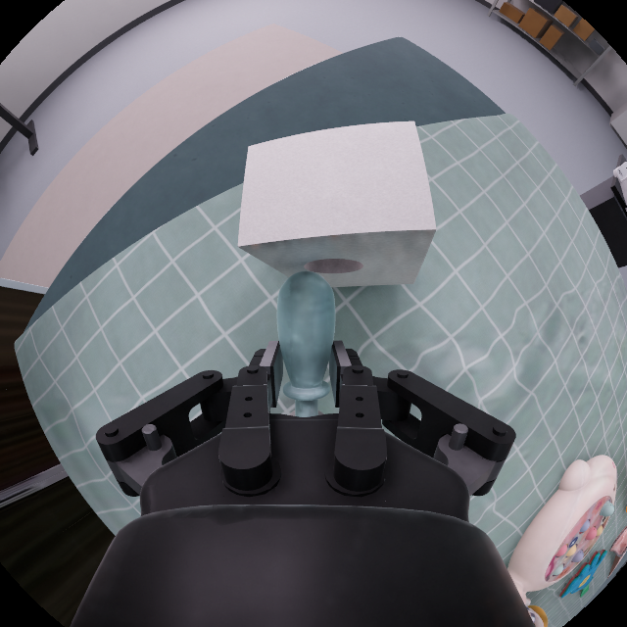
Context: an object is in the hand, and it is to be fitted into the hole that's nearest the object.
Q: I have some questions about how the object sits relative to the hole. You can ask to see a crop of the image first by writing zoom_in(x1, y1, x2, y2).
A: zoom_in(170, 210, 440, 480)
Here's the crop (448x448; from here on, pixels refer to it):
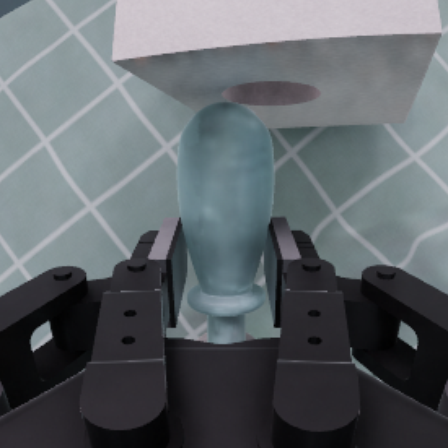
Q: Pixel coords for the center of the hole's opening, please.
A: (271, 94)
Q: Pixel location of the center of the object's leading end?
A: (225, 101)
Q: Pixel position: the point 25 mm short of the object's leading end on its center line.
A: (225, 178)
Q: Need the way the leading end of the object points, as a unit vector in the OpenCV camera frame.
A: [0.00, -1.00, -0.06]
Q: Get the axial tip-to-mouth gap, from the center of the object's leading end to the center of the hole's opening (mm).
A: 2.4 mm
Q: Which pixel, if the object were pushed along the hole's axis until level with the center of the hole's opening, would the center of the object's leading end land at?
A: (225, 94)
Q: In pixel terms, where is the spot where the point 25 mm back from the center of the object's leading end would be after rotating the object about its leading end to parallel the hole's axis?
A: (225, 178)
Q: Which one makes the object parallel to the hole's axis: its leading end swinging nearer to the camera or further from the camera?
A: further
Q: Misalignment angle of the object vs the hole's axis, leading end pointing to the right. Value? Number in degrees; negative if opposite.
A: 0
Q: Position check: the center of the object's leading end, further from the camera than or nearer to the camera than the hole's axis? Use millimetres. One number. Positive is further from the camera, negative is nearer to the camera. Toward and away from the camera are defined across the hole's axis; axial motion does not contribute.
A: -0.7
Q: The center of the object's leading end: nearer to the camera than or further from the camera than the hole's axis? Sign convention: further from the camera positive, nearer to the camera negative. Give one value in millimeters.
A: -0.7
